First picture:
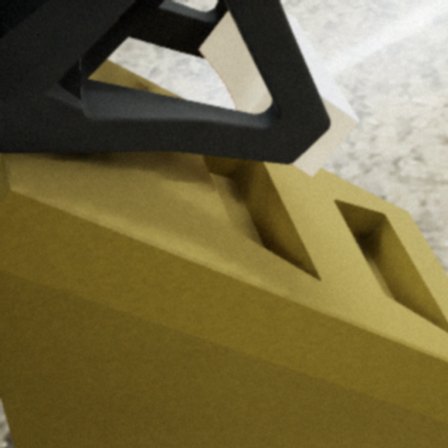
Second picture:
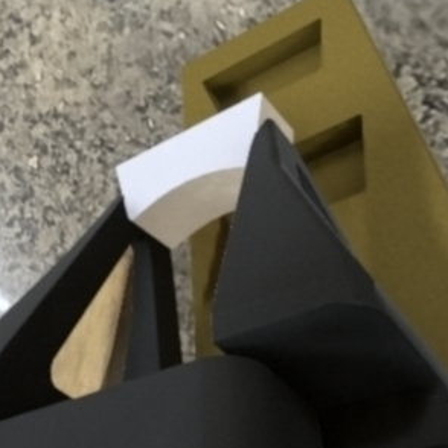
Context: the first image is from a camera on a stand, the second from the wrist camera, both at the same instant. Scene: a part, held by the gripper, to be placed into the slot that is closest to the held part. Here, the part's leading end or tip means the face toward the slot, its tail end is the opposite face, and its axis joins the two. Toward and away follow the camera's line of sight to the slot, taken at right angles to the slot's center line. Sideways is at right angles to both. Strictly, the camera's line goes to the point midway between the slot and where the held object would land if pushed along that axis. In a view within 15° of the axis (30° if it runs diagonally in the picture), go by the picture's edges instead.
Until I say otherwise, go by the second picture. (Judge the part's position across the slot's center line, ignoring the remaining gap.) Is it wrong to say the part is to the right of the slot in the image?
Yes

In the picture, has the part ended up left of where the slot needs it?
Yes

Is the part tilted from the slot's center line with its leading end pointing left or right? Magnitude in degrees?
right, 0.6 degrees
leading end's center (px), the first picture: (249, 104)
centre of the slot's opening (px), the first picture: (250, 195)
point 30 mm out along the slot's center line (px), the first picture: (327, 105)
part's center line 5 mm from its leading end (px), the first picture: (262, 89)
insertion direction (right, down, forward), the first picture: [-0.64, 0.70, 0.32]
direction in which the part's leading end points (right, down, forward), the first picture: [-0.63, 0.71, 0.32]
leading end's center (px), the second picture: (223, 194)
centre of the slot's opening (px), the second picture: (290, 181)
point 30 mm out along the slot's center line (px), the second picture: (237, 124)
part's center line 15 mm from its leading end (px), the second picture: (192, 166)
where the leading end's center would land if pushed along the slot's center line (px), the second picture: (251, 220)
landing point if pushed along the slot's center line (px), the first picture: (212, 150)

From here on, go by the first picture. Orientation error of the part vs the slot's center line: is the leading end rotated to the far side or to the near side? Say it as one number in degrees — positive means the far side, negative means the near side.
0.0
